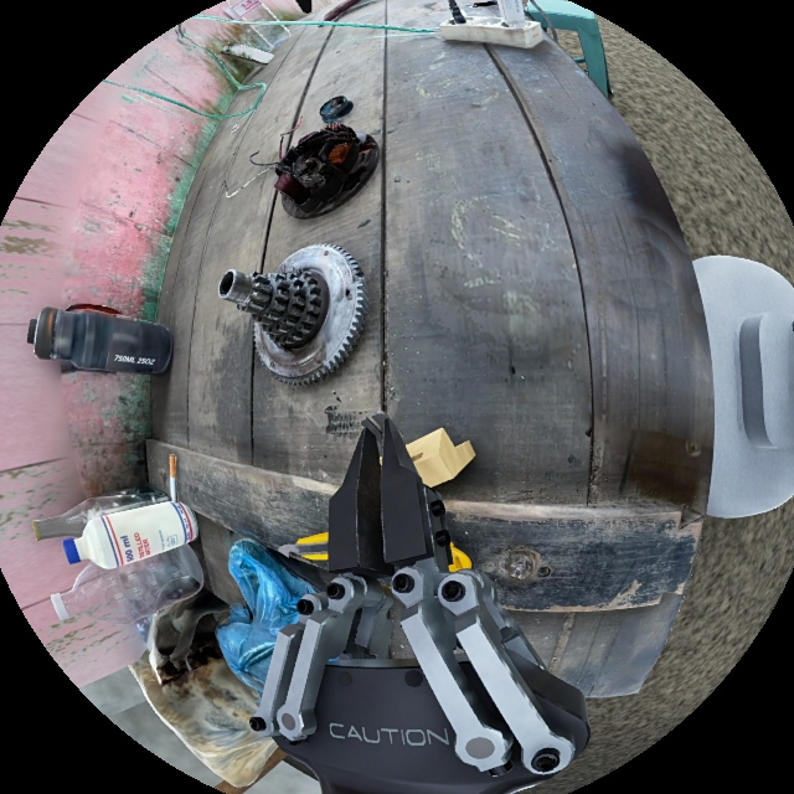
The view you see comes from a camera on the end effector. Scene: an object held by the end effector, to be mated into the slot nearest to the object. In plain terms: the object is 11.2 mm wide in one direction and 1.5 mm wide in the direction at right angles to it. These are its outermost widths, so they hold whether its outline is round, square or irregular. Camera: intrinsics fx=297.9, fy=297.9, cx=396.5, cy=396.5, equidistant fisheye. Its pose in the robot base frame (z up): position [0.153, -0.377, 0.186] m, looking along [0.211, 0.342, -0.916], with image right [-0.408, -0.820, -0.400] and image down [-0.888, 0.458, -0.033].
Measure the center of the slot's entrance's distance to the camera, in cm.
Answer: 13.4 cm
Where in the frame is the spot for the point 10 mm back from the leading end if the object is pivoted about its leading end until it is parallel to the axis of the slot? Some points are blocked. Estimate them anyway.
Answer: (381, 422)
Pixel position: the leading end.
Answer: (394, 441)
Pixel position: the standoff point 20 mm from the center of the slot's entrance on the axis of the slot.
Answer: (384, 424)
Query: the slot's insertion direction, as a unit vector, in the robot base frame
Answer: [-0.92, 0.00, -0.39]
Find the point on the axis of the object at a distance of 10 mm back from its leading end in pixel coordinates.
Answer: (382, 428)
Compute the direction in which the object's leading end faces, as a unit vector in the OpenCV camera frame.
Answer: [0.51, 0.62, 0.59]
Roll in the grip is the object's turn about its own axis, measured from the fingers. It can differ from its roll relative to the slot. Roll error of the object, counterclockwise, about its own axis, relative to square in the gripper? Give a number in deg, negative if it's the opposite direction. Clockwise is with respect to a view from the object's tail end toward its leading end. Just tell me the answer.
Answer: -1
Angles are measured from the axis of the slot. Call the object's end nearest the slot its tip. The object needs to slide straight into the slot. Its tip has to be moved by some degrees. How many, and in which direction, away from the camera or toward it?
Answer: 27 degrees, toward the camera.
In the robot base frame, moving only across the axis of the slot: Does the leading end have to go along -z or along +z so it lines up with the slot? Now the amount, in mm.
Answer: 0.3 mm +z
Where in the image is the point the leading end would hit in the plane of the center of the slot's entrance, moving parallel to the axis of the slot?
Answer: (407, 461)
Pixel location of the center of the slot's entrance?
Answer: (408, 461)
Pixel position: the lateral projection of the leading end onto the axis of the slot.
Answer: (394, 441)
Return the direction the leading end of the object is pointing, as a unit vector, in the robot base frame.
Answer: [-0.64, 0.07, -0.77]
